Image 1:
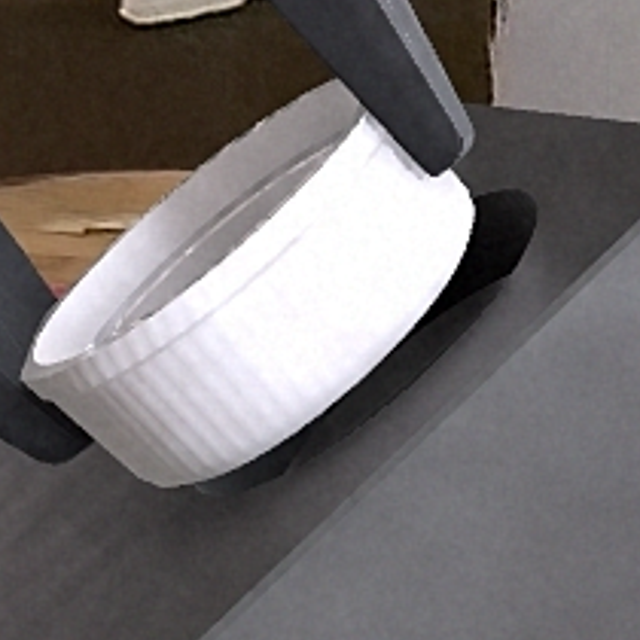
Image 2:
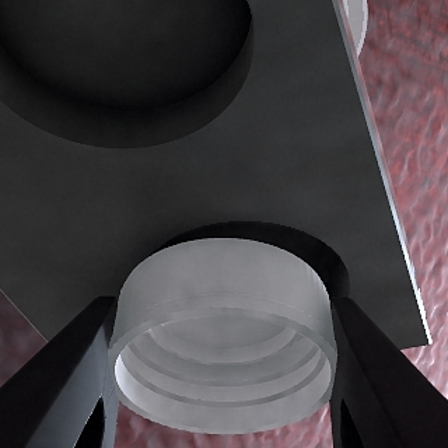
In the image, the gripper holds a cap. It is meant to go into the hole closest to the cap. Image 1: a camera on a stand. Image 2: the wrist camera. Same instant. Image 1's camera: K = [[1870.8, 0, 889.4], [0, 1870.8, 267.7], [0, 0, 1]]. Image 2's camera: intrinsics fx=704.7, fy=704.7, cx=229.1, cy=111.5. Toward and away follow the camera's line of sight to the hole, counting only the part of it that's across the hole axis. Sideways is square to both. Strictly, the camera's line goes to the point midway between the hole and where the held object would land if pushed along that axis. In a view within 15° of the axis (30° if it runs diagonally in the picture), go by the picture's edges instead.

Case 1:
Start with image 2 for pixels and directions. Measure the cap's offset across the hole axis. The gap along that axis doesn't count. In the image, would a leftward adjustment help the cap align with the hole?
No

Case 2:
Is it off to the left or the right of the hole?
left
